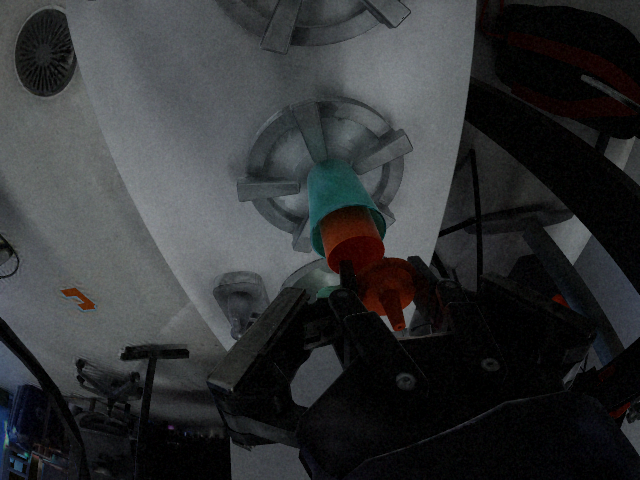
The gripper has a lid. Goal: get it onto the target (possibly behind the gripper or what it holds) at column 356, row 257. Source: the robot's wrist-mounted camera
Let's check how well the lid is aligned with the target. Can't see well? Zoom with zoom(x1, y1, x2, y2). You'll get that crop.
zoom(260, 160, 420, 320)
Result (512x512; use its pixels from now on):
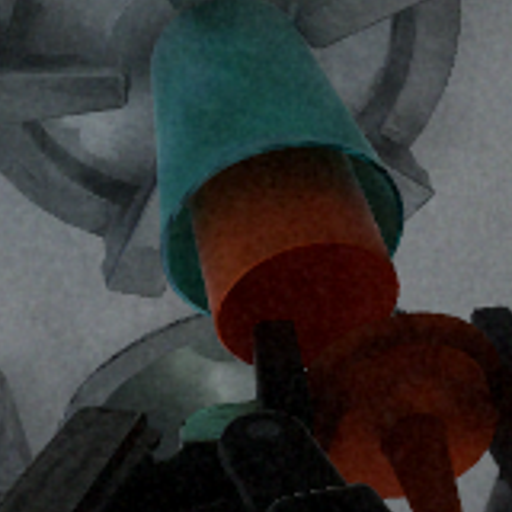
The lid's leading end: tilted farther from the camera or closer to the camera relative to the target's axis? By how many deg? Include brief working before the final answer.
Leading end at [398, 395]
20 mm back along its center line: [429, 485]
If it were straight, that would be at [432, 496]
The difference has a component of 10.1 px closer to the camera
At about 3.09 px/mm, that's 10.1 / 3.09 = 3.3 mm
Its tail end leans asin(3.3 / 20) = 9° that way, so its leading end points farther from the camera
So: Farther, 9°
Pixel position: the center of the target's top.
[308, 310]
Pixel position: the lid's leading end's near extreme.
[376, 318]
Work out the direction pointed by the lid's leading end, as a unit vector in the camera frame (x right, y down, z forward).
[-0.08, -0.57, 0.82]
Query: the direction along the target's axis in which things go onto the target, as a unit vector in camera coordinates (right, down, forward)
[-0.13, -0.68, 0.72]
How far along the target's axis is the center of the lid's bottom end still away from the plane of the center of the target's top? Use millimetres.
24.5 mm
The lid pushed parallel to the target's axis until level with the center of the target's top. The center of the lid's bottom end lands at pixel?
[361, 290]
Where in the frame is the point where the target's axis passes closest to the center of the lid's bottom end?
[340, 417]
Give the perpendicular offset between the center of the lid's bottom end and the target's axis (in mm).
10.3 mm
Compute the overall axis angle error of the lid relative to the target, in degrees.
9°
